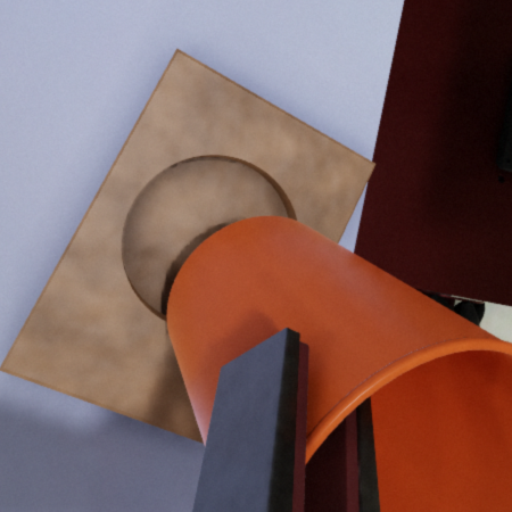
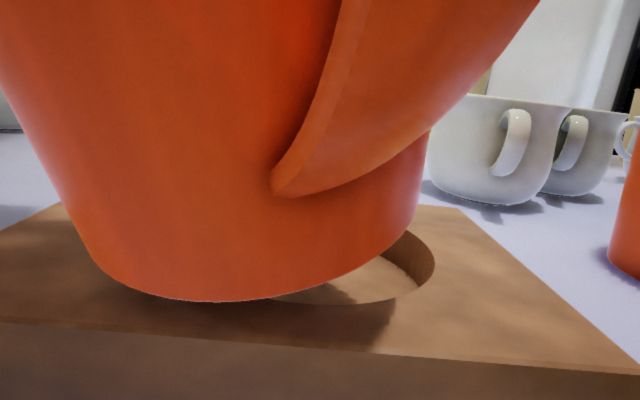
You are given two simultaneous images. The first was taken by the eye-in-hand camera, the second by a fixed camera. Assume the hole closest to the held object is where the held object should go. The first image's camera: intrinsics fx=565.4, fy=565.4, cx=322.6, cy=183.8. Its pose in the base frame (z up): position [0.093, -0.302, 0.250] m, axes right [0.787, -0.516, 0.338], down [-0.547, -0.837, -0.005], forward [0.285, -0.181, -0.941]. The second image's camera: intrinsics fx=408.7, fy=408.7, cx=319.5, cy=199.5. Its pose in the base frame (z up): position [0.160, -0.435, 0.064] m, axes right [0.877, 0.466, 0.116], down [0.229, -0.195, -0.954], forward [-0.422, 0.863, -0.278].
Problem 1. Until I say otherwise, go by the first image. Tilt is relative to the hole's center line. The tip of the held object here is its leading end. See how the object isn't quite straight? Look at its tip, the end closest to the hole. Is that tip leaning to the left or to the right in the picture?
Left
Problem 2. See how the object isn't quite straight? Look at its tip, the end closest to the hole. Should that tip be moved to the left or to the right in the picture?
Right
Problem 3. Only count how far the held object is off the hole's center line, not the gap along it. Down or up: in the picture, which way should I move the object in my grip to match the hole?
up
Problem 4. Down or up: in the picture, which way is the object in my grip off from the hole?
down
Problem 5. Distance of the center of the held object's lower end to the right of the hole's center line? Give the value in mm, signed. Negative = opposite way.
13.0
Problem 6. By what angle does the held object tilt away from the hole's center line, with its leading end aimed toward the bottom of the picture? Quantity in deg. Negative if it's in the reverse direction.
-16
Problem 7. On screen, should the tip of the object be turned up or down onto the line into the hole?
down
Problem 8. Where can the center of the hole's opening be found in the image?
(215, 243)
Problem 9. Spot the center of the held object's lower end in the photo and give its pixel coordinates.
(257, 300)
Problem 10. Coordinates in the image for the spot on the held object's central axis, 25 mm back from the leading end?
(283, 332)
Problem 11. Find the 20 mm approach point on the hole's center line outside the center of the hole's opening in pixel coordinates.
(223, 248)
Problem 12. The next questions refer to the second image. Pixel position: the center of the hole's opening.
(305, 237)
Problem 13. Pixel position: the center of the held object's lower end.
(257, 189)
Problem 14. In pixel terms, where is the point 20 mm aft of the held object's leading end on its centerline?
(244, 98)
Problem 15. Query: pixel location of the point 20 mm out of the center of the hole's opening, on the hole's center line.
(313, 167)
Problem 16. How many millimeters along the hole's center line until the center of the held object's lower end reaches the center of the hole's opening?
18.1 mm
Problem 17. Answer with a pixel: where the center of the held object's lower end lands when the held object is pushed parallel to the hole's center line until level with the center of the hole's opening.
(252, 265)
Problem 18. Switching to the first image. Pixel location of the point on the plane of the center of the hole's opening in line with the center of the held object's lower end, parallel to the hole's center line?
(247, 292)
